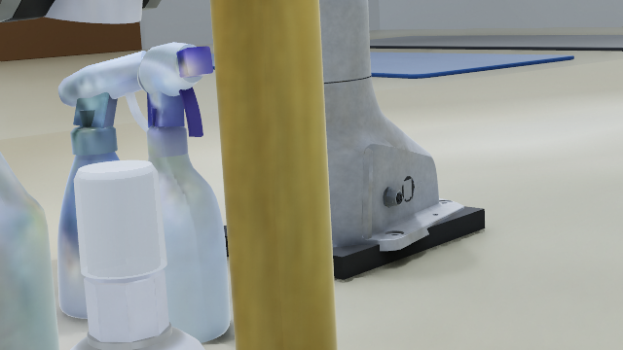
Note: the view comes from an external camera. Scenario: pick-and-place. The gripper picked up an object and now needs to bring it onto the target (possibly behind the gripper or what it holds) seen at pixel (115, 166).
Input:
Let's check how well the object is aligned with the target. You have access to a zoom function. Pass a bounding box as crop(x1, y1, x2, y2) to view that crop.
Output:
crop(0, 0, 330, 330)
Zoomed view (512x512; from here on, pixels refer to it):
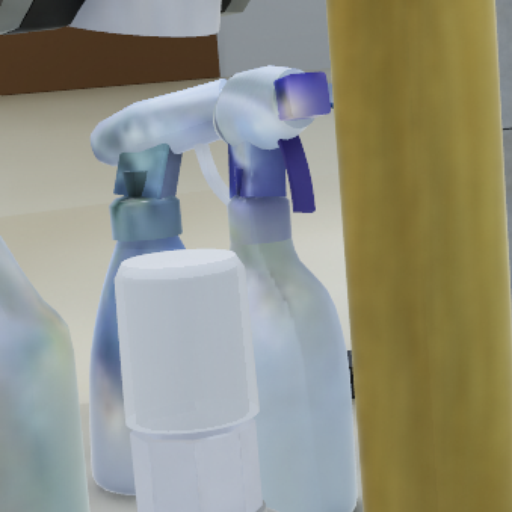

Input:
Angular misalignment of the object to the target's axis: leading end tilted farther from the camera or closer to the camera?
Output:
farther

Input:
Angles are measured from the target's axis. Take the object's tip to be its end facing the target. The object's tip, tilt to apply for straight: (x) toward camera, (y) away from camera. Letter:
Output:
x

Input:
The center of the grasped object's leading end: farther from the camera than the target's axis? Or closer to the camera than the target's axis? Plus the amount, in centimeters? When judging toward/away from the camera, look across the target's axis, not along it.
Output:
0.92 cm closer

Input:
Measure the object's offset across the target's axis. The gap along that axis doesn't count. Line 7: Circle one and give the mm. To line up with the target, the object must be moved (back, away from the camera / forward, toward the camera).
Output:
Back, away from the camera, 9.2 mm

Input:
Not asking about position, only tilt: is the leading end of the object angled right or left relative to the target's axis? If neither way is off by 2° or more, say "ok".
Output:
left

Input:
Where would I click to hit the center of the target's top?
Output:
(178,258)

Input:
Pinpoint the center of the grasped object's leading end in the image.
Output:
(131,22)

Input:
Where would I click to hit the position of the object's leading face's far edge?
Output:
(132,11)

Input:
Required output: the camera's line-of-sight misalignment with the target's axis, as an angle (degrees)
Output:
81

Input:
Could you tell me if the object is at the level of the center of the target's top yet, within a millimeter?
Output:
no

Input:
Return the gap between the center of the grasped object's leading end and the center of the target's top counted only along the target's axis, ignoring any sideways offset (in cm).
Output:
3.18

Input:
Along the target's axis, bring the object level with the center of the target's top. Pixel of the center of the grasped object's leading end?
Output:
(155,271)

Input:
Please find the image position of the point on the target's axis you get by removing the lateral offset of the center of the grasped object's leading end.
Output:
(156,20)

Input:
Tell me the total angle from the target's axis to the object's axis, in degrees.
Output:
11
